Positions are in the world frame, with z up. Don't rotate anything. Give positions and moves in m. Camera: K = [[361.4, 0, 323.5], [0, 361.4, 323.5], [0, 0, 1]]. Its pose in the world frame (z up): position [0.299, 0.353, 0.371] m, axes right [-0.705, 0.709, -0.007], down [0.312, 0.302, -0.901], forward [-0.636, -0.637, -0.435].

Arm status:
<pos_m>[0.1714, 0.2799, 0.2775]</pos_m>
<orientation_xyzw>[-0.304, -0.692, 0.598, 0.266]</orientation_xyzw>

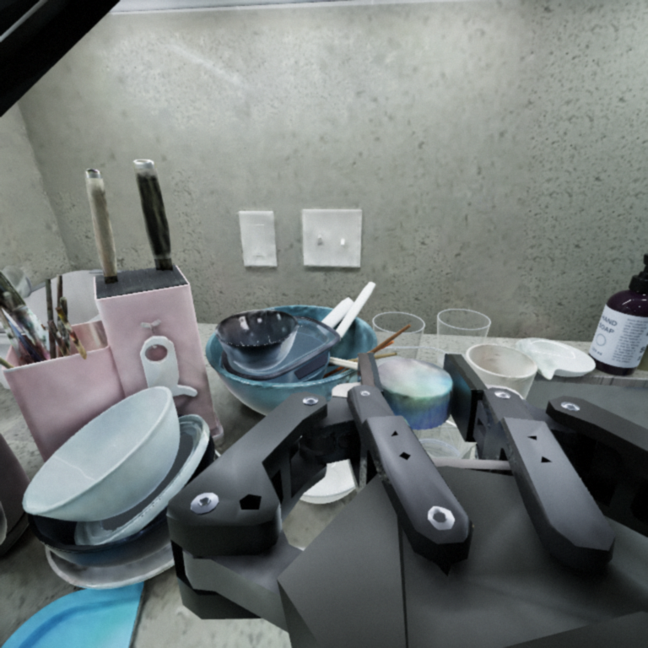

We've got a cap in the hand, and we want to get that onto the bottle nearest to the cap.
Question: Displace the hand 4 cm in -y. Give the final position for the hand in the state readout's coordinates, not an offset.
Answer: [0.1714, 0.2399, 0.2775]
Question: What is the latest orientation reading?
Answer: [-0.304, -0.692, 0.598, 0.266]
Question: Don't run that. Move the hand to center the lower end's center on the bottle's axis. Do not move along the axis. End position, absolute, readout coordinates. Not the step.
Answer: [0.1620, 0.2912, 0.2775]
